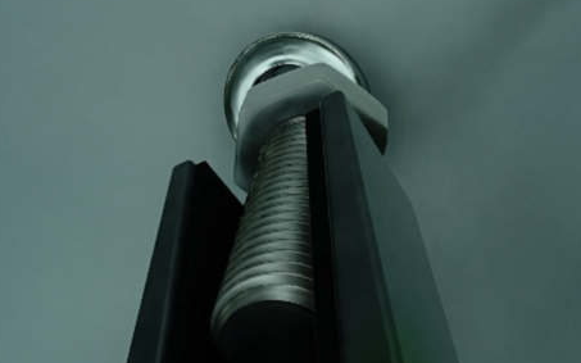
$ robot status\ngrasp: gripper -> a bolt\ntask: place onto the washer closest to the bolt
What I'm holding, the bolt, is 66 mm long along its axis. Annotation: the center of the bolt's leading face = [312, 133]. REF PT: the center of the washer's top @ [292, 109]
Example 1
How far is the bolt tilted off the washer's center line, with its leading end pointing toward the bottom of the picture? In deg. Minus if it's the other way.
-9
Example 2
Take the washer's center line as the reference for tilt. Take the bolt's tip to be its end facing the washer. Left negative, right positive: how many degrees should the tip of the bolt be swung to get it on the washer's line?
15°
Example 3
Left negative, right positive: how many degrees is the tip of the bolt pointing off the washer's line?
-15°
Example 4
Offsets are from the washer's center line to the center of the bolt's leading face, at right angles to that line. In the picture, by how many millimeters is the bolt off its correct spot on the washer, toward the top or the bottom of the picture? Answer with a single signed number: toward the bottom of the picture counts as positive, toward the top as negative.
+0.8 mm
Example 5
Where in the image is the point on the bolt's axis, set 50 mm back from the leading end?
[289, 274]
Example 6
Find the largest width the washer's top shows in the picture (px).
155 px
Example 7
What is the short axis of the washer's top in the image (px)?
139 px
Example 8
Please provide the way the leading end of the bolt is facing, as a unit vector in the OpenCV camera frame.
[0.06, -0.47, 0.88]
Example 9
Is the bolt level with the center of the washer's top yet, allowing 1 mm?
no
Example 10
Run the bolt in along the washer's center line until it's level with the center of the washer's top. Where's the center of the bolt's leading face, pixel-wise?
[333, 116]
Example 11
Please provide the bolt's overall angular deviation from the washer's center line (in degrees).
17°
